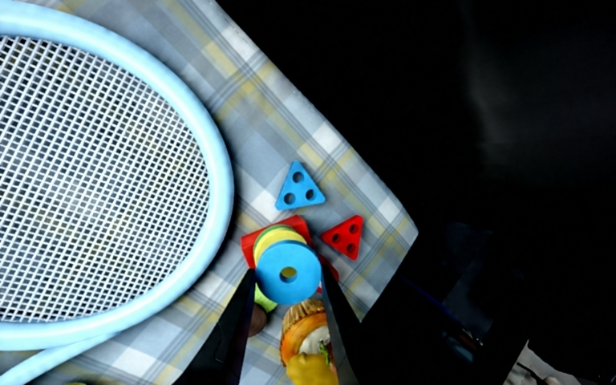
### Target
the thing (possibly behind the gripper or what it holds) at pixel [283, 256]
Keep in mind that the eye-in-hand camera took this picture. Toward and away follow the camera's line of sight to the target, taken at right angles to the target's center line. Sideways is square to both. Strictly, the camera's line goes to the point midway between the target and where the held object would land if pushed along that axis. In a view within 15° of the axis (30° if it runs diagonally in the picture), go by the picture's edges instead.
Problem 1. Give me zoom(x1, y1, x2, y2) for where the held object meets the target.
zoom(210, 180, 340, 310)
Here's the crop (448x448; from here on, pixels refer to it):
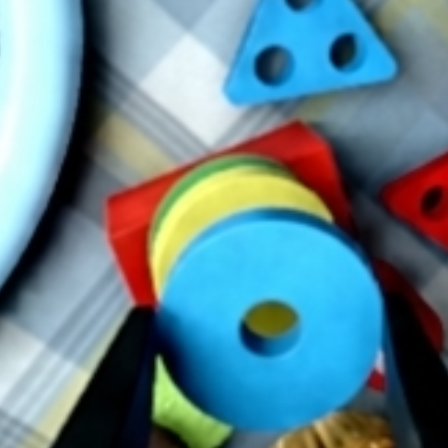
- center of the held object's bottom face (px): (271, 308)

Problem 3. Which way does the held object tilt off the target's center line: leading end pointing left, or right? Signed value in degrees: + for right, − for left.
13

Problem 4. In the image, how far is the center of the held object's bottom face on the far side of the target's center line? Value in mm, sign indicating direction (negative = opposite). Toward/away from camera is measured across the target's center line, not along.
-1.9
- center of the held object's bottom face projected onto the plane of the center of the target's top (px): (248, 259)
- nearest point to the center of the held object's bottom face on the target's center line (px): (274, 316)
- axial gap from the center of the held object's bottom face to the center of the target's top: 23.6 mm
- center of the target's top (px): (251, 266)
